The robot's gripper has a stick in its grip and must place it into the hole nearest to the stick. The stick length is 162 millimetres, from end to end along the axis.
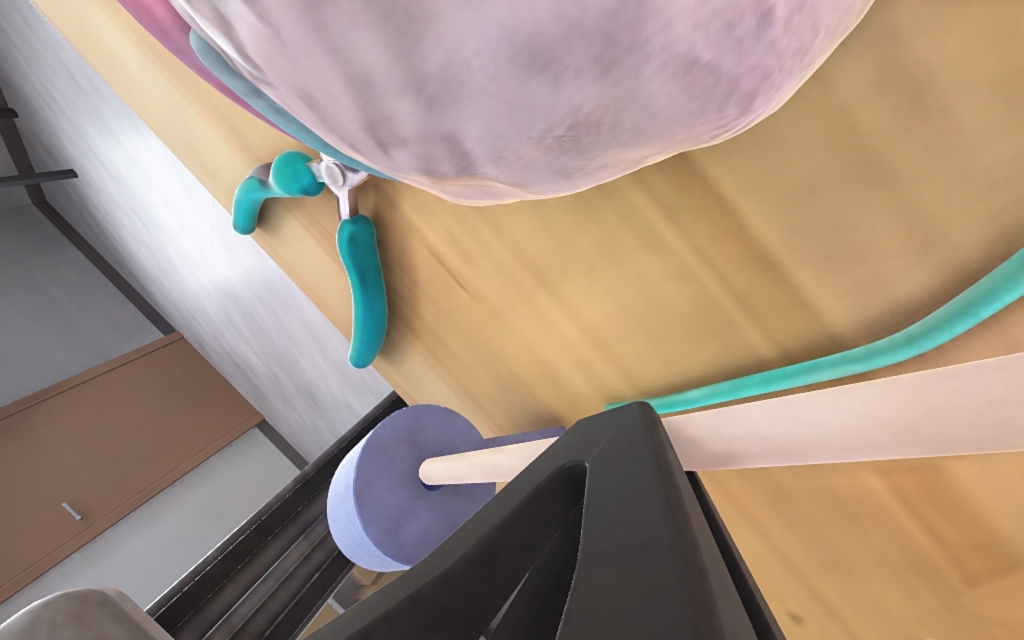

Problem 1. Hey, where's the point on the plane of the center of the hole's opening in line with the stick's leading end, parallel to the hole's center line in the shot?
(414, 478)
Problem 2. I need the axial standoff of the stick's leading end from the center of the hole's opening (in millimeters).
9.8 mm
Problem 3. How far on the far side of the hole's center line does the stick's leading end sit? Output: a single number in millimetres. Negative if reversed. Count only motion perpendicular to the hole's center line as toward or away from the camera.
-6.3
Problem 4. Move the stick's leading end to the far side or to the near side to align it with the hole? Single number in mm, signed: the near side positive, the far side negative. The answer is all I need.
-6.3
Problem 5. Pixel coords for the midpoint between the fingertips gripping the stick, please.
(629, 433)
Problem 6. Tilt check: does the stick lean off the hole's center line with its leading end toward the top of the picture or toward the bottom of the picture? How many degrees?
Up, 9 deg
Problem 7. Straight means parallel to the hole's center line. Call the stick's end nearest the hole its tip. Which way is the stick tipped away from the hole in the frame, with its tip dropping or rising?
rising
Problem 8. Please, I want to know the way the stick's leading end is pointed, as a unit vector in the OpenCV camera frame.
[-0.60, 0.36, 0.71]
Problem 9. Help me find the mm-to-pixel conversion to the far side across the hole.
2.8
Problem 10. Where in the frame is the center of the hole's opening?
(433, 476)
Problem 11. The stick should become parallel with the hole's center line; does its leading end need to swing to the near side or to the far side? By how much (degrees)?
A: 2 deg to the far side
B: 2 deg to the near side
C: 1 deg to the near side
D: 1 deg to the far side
B
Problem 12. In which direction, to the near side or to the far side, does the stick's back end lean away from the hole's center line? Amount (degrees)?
Near side, 2 deg
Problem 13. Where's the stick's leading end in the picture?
(426, 471)
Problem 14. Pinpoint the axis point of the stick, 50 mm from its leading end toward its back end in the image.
(524, 459)
